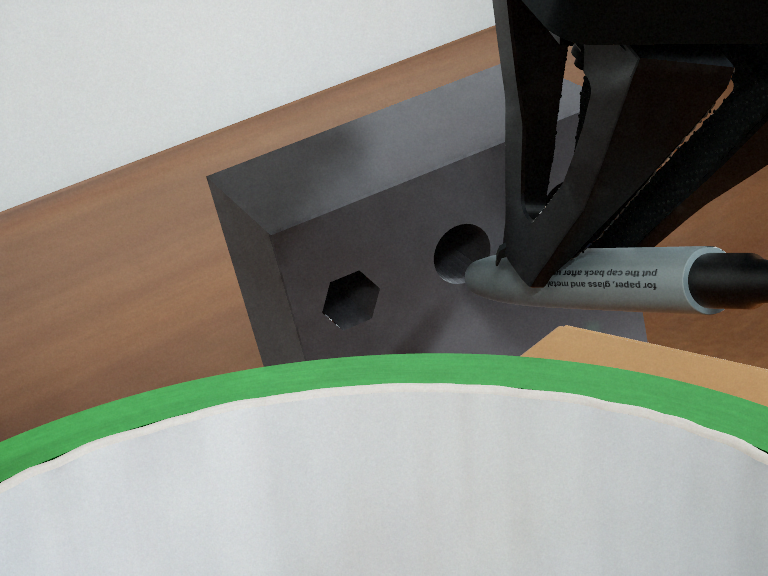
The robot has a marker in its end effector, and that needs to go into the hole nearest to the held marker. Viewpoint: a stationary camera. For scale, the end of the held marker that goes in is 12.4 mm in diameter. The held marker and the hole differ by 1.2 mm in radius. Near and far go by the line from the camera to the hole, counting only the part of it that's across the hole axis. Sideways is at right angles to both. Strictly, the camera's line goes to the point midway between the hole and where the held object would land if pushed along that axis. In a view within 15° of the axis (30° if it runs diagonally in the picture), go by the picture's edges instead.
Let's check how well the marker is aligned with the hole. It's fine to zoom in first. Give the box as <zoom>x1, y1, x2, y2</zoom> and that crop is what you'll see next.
<zoom>380, 200, 610, 430</zoom>
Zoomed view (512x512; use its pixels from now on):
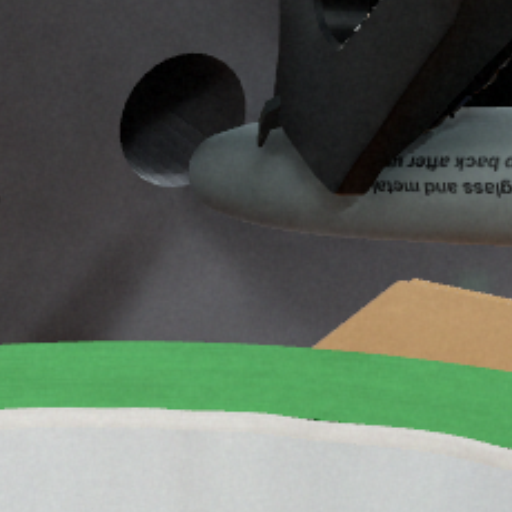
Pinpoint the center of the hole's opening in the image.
[183, 120]
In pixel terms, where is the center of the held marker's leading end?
[214, 173]
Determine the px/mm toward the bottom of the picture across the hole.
9.6
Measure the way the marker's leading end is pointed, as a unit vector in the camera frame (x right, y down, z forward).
[-0.43, -0.01, 0.90]
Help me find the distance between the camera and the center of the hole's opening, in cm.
35.7 cm
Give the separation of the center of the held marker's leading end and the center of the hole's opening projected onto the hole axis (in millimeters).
4.0 mm
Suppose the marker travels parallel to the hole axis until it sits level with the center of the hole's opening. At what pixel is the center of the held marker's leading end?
[196, 160]
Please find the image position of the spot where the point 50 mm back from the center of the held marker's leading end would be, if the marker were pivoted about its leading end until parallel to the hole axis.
[464, 357]
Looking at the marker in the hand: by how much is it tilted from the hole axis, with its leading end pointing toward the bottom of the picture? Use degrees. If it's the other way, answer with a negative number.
+17
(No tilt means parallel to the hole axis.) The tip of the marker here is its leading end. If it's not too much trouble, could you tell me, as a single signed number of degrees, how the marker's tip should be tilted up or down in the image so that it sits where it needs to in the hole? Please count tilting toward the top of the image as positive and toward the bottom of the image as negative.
+17°
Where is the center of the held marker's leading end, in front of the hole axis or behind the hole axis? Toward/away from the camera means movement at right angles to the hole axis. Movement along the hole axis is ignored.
Behind
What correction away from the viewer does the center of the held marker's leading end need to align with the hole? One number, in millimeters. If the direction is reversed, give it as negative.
-4.4
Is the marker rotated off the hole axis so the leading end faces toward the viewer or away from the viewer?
Away
